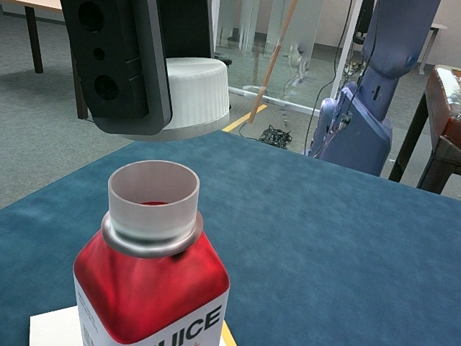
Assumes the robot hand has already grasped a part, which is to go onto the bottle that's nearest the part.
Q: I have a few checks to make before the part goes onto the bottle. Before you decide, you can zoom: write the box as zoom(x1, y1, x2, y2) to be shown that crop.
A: zoom(60, 60, 290, 290)
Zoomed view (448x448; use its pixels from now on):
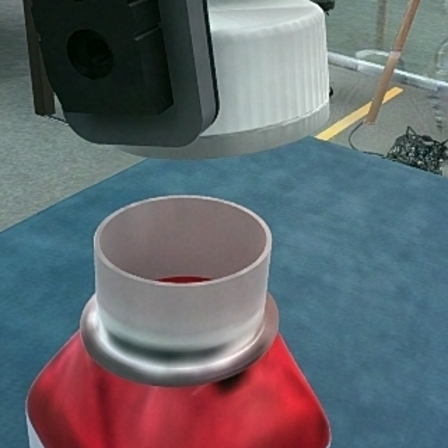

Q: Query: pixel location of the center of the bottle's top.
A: (185,235)

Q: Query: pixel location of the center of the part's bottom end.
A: (219,120)

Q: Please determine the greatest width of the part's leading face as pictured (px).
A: 225

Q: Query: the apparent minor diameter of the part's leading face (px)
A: 66

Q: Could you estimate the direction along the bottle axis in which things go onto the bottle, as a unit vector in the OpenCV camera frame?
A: [-0.12, 0.86, 0.50]

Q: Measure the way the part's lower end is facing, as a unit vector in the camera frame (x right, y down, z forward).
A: [0.05, 0.89, 0.45]

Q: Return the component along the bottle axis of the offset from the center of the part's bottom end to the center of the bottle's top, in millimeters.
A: 24

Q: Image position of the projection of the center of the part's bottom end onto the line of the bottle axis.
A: (186,124)

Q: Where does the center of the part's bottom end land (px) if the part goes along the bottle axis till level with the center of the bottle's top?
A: (215,229)

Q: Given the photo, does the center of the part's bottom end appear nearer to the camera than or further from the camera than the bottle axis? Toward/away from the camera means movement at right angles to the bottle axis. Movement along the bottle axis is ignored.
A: further

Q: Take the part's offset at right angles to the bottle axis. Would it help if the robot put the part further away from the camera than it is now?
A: No

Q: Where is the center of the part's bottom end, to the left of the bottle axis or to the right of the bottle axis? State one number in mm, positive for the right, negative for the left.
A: 6

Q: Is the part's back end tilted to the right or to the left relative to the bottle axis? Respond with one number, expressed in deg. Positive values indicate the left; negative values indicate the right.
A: 9

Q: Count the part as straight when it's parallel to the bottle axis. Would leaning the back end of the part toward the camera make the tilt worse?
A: No

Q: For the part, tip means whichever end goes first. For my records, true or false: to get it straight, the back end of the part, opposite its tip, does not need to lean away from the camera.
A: True

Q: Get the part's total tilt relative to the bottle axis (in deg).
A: 10
